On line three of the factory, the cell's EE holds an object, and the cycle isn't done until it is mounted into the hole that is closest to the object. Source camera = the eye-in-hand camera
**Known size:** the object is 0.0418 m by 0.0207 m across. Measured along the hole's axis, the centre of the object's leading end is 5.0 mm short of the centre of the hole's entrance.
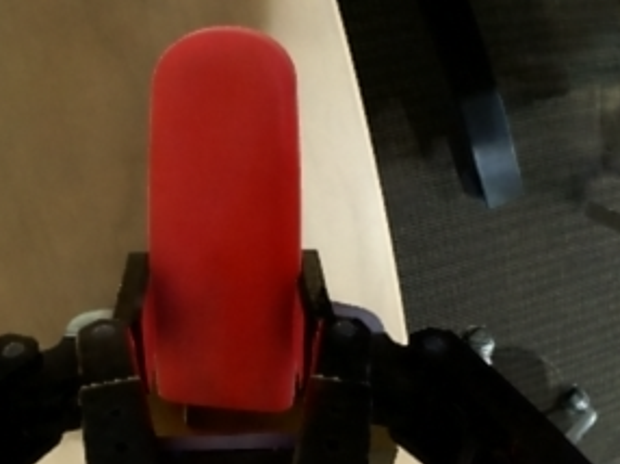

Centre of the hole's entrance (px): [255, 400]
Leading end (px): [227, 385]
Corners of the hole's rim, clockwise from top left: [183, 377], [319, 371], [331, 425], [183, 432]
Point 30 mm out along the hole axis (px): [257, 327]
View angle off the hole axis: 44°
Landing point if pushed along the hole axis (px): [227, 396]
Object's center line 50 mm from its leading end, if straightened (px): [225, 247]

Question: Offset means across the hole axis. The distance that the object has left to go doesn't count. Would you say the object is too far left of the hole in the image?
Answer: Yes

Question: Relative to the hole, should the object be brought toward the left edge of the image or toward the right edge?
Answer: It should be brought toward the right edge.

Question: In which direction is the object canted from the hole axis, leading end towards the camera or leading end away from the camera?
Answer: Towards

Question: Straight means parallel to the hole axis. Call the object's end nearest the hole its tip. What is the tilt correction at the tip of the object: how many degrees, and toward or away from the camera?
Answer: 4° away from the camera

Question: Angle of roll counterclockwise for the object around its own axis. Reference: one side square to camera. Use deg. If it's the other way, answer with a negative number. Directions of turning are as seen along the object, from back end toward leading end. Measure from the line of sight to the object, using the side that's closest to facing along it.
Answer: -9

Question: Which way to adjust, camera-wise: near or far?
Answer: Near.

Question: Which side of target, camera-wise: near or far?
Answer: Far.

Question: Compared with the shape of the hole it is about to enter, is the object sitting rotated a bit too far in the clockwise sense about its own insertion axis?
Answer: Yes

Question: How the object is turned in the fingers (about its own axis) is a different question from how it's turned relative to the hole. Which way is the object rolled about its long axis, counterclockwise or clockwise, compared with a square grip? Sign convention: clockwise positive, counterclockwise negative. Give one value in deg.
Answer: 9

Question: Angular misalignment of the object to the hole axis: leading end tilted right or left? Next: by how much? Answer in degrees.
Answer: 0°
